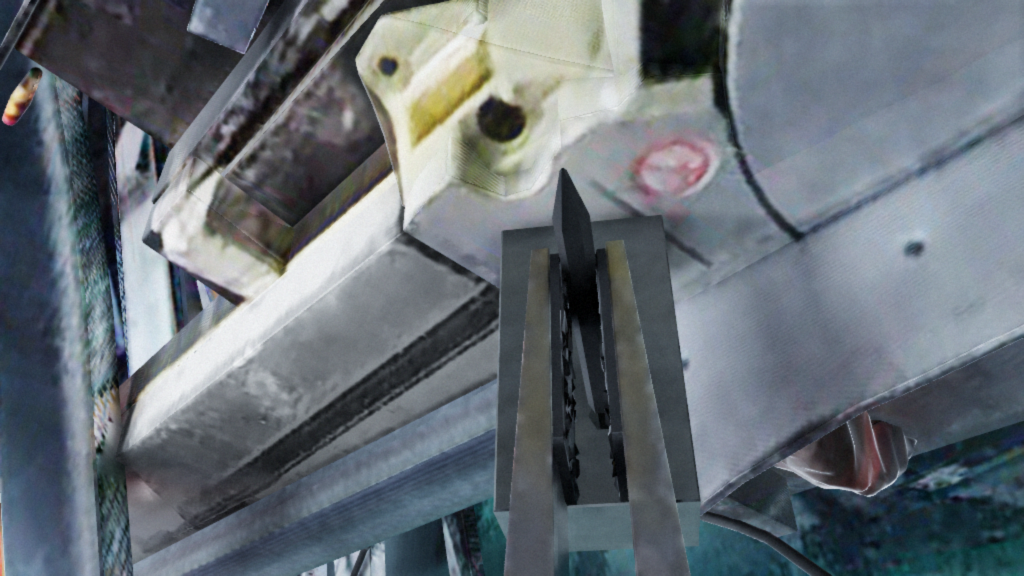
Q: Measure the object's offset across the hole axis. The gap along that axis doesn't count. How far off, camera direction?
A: 3.4 mm too far from the camera.
